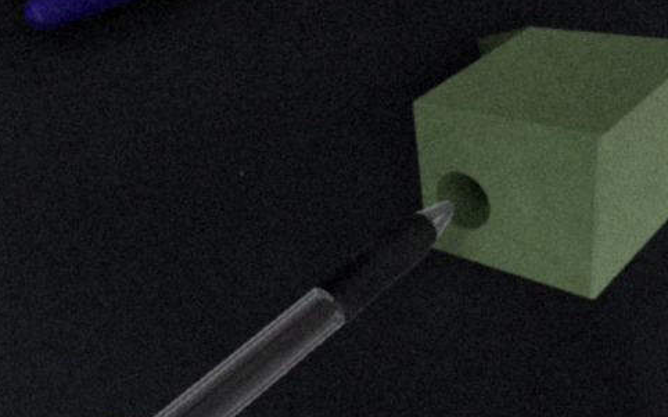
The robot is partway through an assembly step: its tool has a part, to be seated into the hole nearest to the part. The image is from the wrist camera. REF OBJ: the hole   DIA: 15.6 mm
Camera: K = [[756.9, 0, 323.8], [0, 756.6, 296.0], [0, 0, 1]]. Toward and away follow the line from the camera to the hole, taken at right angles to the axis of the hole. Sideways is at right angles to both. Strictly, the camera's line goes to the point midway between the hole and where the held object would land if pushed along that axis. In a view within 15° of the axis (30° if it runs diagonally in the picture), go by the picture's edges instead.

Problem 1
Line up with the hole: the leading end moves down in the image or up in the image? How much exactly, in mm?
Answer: down, 0.9 mm
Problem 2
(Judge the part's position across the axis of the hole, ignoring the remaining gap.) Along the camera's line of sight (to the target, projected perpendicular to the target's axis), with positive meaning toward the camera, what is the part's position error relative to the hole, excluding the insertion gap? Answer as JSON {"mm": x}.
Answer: {"mm": 3.4}
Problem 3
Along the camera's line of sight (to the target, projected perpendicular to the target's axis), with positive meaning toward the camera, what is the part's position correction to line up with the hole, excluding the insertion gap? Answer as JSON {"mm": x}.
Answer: {"mm": -3.4}
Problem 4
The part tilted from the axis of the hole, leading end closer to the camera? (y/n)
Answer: yes
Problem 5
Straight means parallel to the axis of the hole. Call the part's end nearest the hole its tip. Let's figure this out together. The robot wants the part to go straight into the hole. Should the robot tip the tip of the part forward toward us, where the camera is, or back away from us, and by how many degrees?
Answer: Back away from us, 8.8 degrees.
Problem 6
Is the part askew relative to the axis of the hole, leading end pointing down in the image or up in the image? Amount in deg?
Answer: up, 0.7 degrees
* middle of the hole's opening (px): [462, 200]
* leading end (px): [449, 206]
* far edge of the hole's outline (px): [445, 214]
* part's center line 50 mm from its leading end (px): [294, 333]
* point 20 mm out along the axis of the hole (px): [413, 240]
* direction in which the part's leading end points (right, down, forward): [0.72, -0.58, 0.39]
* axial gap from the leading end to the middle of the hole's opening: 7.8 mm
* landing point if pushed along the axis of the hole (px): [468, 191]
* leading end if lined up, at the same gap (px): [443, 215]
